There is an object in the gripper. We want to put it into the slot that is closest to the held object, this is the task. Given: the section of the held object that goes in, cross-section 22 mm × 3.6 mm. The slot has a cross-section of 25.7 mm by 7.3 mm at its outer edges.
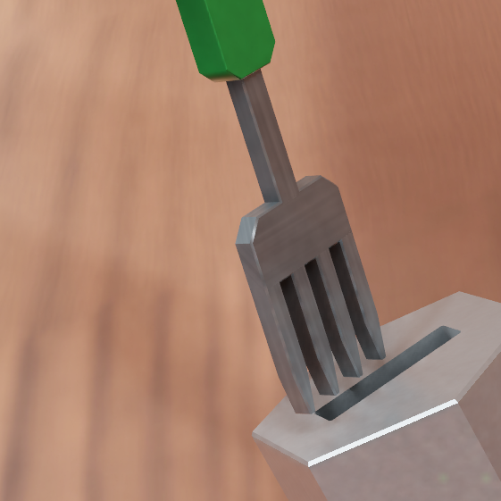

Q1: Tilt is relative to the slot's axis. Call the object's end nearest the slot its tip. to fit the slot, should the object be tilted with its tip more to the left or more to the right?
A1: right
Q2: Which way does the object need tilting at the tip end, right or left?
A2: Right
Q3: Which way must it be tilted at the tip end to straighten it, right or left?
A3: right
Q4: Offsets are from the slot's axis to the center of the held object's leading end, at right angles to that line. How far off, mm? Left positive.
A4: 7 mm
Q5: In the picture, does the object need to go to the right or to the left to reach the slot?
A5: It needs to go to the right.
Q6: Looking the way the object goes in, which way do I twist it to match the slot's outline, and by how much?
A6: Clockwise, 27°
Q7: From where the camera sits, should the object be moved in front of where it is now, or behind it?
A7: behind
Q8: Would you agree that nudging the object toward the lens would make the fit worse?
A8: Yes
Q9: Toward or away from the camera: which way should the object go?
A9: Away from the camera
